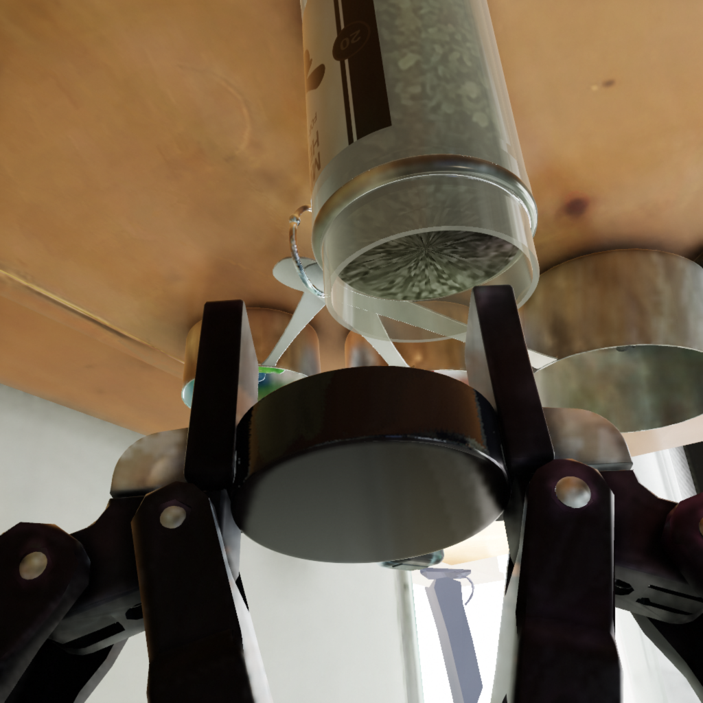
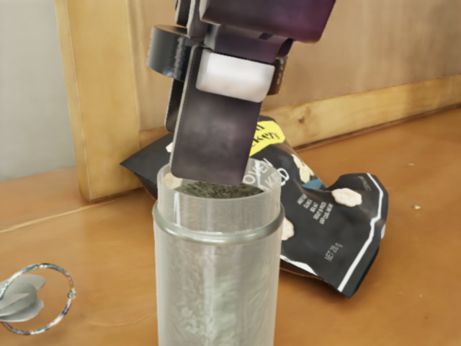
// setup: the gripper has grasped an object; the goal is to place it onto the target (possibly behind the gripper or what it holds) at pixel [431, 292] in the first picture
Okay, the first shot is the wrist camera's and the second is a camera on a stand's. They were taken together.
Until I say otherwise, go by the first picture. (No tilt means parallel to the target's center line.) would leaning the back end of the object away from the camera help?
yes
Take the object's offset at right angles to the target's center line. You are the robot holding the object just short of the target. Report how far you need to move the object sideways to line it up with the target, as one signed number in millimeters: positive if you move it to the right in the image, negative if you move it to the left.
+14.3 mm
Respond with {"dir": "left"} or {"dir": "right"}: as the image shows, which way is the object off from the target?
{"dir": "left"}
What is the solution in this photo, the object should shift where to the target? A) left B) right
B
